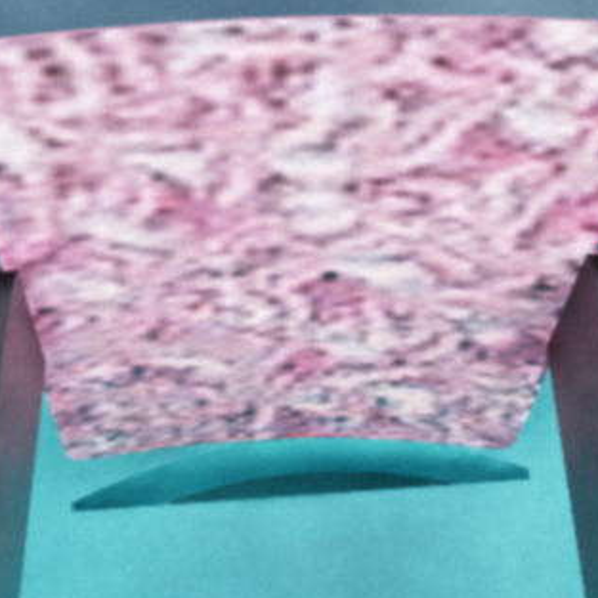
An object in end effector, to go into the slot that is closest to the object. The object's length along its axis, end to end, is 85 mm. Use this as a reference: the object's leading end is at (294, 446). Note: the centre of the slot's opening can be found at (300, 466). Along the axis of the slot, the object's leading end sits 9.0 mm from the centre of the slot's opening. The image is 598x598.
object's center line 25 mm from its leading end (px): (300, 365)
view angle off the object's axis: 19°
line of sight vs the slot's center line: 18°
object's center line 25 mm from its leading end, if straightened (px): (274, 368)
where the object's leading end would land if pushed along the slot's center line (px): (300, 470)
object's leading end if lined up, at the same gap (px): (294, 442)
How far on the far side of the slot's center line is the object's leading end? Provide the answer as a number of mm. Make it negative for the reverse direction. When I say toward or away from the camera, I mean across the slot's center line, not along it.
-0.4
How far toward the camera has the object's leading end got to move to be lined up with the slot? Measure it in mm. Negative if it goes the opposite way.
-0.4
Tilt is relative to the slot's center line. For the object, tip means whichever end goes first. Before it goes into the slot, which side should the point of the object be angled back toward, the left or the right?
It should be angled back toward the right.
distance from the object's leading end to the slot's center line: 0.5 mm
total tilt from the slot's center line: 7°
